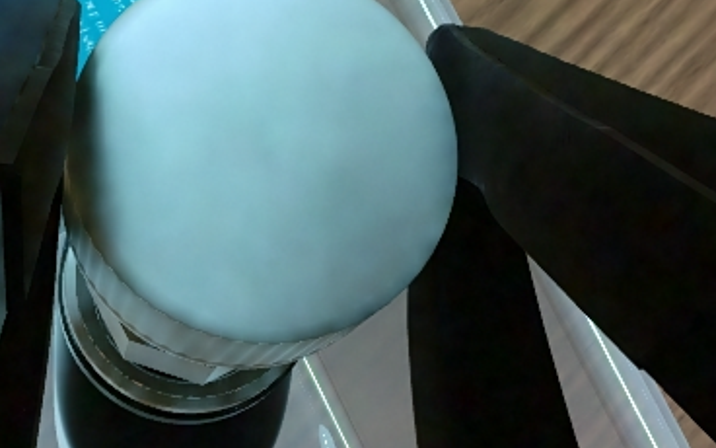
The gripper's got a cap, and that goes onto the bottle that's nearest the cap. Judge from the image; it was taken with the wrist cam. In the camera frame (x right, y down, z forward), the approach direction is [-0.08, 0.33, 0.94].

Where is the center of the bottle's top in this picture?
[204, 252]
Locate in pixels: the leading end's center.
[238, 190]
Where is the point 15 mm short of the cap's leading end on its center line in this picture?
[264, 143]
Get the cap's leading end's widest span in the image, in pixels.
354 px
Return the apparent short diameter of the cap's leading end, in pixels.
339 px
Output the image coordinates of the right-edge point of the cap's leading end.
[411, 194]
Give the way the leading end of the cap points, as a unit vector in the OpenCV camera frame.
[-0.08, 0.28, 0.96]
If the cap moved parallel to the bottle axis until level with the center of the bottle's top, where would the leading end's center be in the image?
[202, 267]
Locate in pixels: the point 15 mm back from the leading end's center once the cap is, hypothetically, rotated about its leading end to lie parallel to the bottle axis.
[264, 132]
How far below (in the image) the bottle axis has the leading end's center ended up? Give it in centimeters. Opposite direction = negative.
0.16
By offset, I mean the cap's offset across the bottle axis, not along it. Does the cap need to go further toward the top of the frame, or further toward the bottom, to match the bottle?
Further toward the top
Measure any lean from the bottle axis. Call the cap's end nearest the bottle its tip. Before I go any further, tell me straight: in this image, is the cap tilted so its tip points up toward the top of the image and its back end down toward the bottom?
Yes
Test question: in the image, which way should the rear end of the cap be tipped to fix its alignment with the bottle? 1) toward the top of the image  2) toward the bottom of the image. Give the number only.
1
